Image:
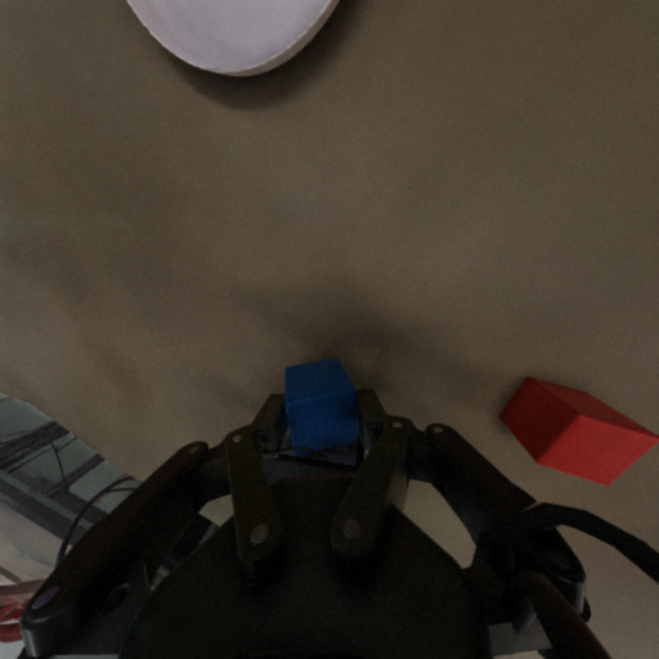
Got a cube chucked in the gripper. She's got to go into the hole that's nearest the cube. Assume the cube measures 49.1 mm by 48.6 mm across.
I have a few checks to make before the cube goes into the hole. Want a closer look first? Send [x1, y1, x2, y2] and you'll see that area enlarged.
[230, 360, 380, 510]
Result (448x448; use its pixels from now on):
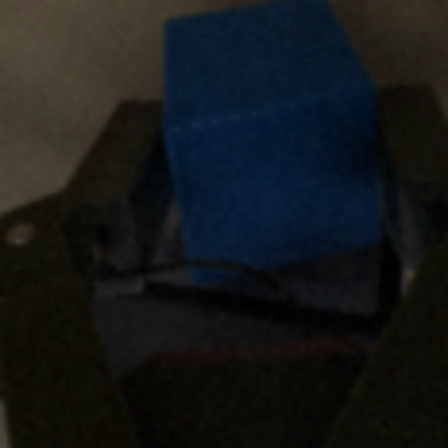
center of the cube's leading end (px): (273,193)
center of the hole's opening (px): (276,197)
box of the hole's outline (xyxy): [160, 131, 369, 288]
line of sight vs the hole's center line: 45.7 deg
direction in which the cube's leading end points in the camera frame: [0.07, 0.94, 0.34]
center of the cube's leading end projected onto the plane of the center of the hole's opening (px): (274,202)

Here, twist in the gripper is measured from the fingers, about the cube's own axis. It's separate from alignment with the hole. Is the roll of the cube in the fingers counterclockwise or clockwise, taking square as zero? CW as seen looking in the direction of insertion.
counterclockwise

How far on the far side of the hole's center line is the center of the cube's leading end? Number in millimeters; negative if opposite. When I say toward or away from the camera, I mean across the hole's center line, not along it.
-2.0

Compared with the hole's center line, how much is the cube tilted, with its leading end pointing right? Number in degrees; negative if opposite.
+1.5

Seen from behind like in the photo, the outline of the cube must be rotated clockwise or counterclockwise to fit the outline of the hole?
clockwise

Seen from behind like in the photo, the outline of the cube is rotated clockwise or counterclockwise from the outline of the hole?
counterclockwise

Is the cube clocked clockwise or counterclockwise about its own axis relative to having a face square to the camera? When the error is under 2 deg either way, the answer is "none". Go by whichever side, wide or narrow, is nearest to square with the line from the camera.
counterclockwise
